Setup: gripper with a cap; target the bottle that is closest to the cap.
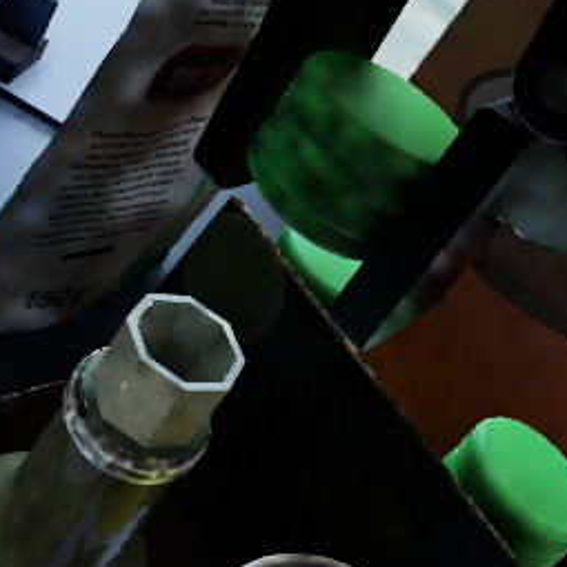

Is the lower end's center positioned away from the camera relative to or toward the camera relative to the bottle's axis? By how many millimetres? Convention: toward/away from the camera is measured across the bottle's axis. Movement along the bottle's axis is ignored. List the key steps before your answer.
Lower end at [324, 201], bottle at [188, 340]
Gap along the axis ≈ 35.0 mm
Pushed straight on, it lands at [207, 366]
Its miss has a component of 10.3 px toward the camera
Scale that way ≈ 4.2 px/mm
Offset = 10.3 / 4.2 = 2.5 mm
Answer: toward, 2.5 mm

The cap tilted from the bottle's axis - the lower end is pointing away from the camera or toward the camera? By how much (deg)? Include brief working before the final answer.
Lower end at [324, 201]
10 mm back along its center line: [363, 147]
If it were straight, that would be at [363, 147]
The difference has a component of 0.2 px toward the camera
At about 2.9 px/mm, that's 0.2 / 2.9 = 0.1 mm
Its tail end leans asin(0.1 / 10) = 1° that way, so its lower end points away from the camera
Answer: away, 1°

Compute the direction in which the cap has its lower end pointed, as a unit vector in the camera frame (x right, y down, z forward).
[-0.50, 0.74, 0.45]

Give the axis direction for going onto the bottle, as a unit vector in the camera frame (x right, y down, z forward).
[-0.51, 0.74, 0.44]
